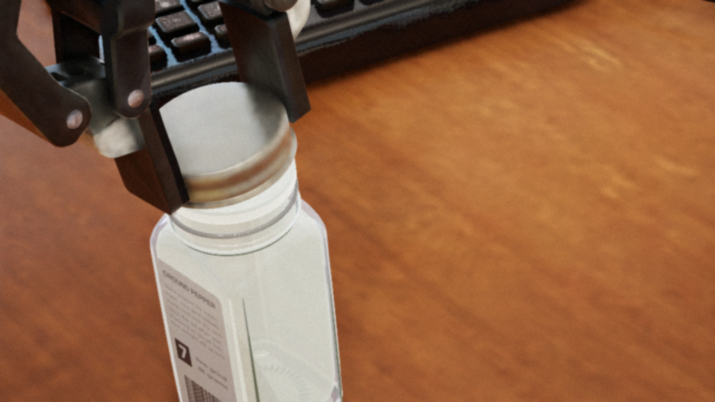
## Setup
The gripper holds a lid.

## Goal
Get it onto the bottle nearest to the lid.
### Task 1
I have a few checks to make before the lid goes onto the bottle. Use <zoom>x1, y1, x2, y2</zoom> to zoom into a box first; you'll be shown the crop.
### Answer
<zoom>70, 60, 320, 310</zoom>
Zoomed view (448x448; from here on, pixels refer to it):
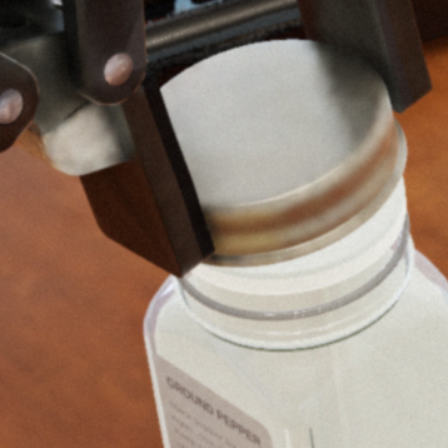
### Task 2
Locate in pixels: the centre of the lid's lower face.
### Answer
[272, 176]
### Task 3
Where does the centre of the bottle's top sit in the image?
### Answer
[283, 193]
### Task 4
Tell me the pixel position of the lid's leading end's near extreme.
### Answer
[285, 264]
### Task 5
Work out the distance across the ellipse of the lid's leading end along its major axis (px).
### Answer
276
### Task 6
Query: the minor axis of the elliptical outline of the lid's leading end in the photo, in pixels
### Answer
168
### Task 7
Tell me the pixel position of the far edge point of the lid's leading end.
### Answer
[261, 95]
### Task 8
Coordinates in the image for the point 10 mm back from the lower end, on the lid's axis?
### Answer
[258, 129]
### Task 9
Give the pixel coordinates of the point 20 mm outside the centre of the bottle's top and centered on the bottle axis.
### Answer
[269, 96]
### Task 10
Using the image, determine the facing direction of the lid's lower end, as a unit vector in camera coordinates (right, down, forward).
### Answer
[0.18, 0.74, 0.65]
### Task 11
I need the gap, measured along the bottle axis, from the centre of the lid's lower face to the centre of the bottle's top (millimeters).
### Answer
5.0
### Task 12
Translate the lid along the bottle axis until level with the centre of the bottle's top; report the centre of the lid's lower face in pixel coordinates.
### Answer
[276, 200]
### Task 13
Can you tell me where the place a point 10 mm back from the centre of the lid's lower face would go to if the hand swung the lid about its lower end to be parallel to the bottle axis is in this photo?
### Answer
[265, 128]
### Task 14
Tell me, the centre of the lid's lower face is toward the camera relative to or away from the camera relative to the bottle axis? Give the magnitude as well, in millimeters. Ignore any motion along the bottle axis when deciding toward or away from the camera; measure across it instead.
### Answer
1.6 mm toward
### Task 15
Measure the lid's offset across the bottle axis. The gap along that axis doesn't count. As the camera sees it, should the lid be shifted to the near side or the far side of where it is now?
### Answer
the far side
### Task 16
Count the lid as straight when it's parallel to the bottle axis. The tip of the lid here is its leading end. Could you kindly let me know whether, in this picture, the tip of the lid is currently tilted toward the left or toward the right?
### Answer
The tip is tilted toward the right.
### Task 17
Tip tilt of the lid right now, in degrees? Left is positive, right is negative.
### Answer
-7°
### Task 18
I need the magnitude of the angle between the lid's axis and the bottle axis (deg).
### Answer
7
